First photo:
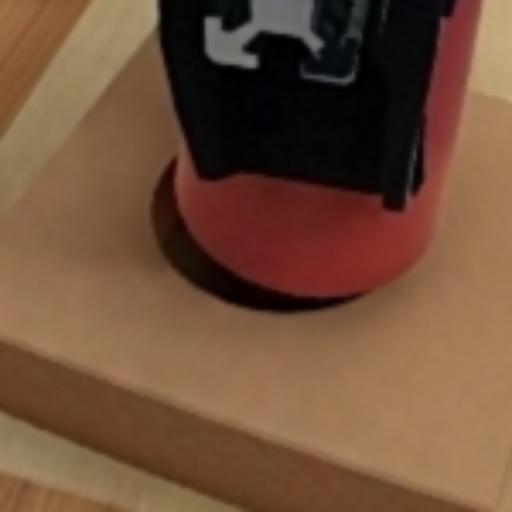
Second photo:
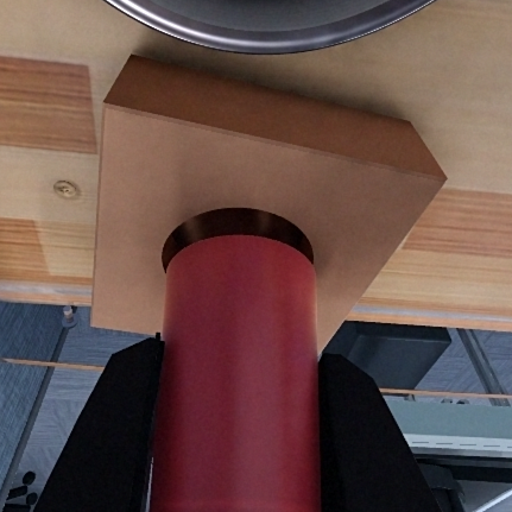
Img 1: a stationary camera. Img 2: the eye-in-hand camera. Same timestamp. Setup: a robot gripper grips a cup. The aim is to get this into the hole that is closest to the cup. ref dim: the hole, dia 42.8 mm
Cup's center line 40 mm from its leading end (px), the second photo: (236, 447)

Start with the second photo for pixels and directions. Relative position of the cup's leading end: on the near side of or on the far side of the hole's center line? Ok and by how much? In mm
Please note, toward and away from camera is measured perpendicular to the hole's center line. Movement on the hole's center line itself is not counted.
Far side, 3.8 mm

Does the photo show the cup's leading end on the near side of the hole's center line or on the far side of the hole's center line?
Far side

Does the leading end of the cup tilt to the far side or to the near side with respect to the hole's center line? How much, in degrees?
Near side, 5.8°

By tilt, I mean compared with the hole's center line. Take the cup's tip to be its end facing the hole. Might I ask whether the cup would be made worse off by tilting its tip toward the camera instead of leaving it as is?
Yes
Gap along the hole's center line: 3.0 mm
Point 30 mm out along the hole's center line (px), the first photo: (286, 52)

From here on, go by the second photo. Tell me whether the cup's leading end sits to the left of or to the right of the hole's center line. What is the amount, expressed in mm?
Right, 1.0 mm
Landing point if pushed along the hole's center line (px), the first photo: (308, 201)
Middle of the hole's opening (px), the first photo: (284, 204)
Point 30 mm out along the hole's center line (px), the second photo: (236, 369)
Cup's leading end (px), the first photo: (308, 188)
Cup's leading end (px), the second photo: (240, 280)
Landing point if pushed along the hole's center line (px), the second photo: (240, 271)
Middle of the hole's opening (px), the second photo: (237, 263)
